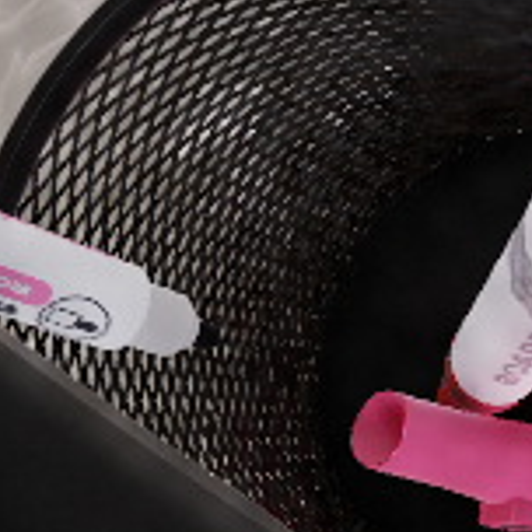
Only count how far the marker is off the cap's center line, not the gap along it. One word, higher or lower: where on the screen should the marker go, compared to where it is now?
lower

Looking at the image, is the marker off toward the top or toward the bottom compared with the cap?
It's off toward the top of the image.

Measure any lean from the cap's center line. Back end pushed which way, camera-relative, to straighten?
Away from the camera.

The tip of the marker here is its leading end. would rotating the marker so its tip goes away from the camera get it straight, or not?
no
